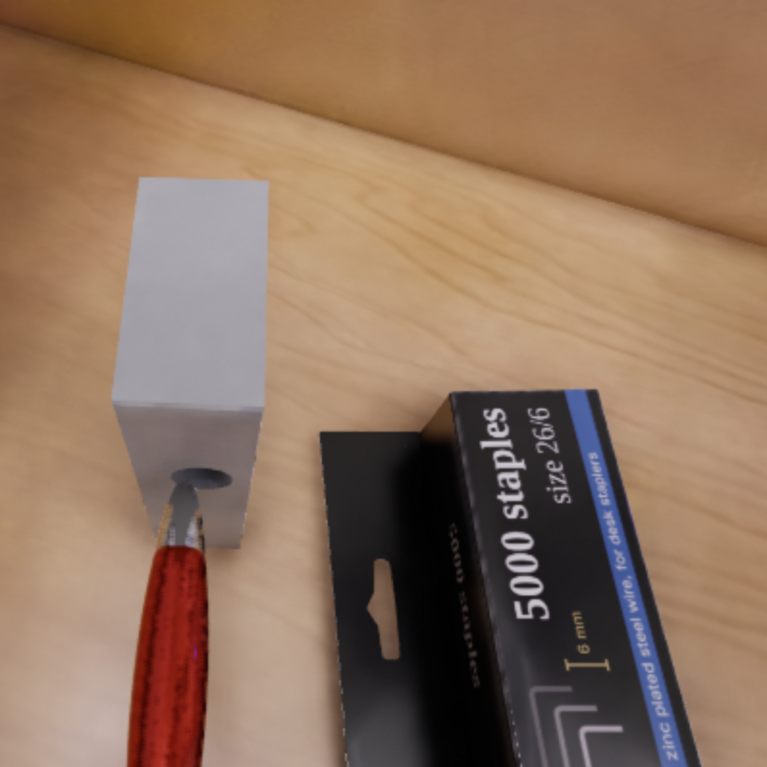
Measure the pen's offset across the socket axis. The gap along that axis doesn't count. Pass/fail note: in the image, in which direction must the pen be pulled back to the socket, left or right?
Right
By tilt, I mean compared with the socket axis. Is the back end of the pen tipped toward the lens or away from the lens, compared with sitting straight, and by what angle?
Toward the lens, 9°
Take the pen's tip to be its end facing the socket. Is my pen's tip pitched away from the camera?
Yes.
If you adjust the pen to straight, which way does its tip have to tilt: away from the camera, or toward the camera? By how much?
Toward the camera, 9 degrees
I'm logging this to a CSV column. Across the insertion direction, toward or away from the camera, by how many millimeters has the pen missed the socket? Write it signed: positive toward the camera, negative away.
3
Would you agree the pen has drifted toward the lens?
Yes
